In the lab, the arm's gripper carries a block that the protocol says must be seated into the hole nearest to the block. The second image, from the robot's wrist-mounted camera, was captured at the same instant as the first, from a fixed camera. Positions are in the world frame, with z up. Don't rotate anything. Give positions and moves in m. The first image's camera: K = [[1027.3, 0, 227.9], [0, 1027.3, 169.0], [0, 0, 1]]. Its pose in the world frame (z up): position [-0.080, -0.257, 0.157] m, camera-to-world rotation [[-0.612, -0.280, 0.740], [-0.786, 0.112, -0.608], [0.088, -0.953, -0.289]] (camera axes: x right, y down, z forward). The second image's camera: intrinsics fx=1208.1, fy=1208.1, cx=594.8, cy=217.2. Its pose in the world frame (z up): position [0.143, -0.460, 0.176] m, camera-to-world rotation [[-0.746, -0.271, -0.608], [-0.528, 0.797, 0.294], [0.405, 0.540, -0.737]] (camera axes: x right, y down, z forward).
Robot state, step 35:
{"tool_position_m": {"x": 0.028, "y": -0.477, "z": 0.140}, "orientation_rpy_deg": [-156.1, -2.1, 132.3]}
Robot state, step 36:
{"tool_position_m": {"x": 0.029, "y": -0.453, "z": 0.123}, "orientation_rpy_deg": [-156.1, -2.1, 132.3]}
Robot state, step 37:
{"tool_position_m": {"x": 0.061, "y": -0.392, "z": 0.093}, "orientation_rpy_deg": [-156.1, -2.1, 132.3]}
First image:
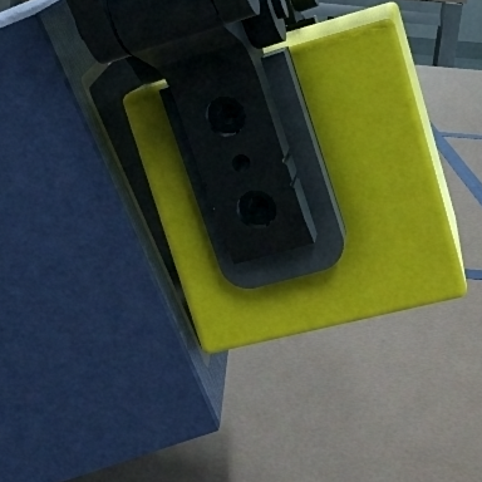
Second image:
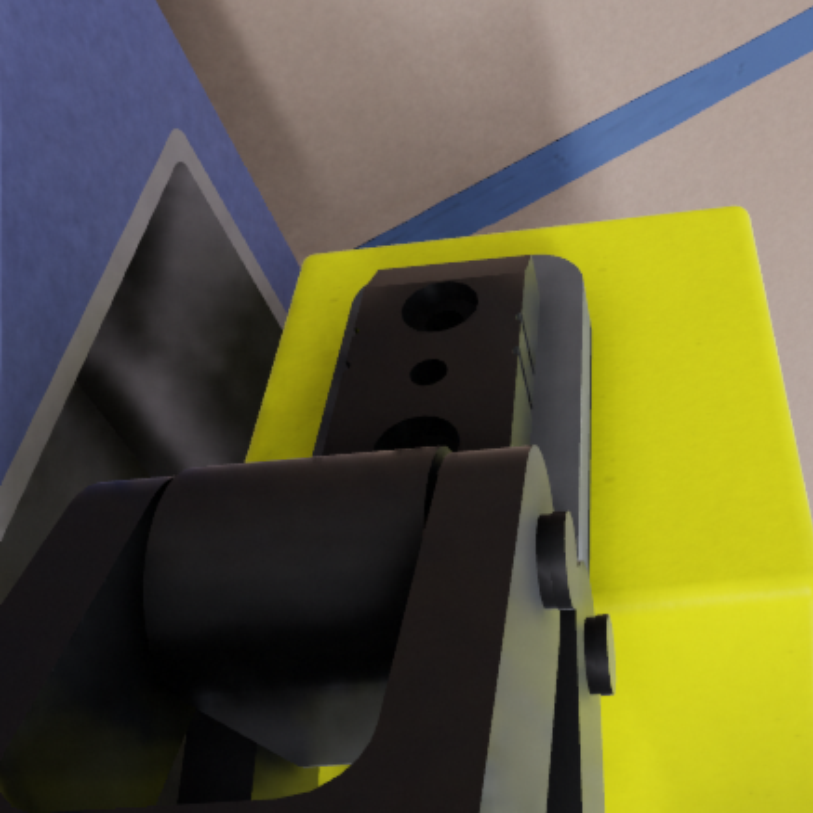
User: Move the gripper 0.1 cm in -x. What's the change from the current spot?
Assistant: {"x": -0.001, "y": 0.000, "z": 0.000}
